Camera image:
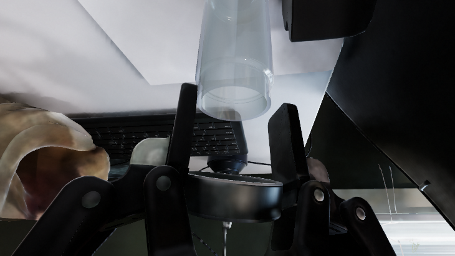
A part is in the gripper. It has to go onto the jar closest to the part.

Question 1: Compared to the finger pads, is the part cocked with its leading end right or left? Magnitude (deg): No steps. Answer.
0 degrees
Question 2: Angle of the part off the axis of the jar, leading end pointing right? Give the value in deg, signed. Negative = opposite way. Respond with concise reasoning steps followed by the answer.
Leading end at (232, 176)
10 mm back along its center line: (229, 200)
If it were straight, that would be at (231, 200)
The difference has a component of 2.3 px left
At about 2.35 px/mm, that's 2.3 / 2.35 = 1.0 mm
Its back end leans asin(1.0 / 10) = 6° that way, so its leading end points right
Final answer: 6
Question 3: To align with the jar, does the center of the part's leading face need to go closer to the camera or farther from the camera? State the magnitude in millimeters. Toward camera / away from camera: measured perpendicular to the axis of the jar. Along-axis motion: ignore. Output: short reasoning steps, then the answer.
Leading end at (232, 176), jar at (234, 105)
Gap along the axis ≈ 36.9 mm
Pushed straight on, it lands at (233, 104)
Its miss has a component of 0.7 px closer to the camera
Scale that way ≈ 0.98 px/mm
Offset = 0.7 / 0.98 = 0.7 mm
Final answer: Farther, 0.7 mm
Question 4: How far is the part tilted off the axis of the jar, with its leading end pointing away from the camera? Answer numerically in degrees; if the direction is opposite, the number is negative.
-16
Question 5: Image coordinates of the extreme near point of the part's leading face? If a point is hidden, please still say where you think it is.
(230, 180)
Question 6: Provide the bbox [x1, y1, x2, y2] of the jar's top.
[196, 83, 271, 121]
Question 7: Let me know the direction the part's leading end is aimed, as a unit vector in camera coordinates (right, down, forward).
[0.11, -0.97, 0.21]
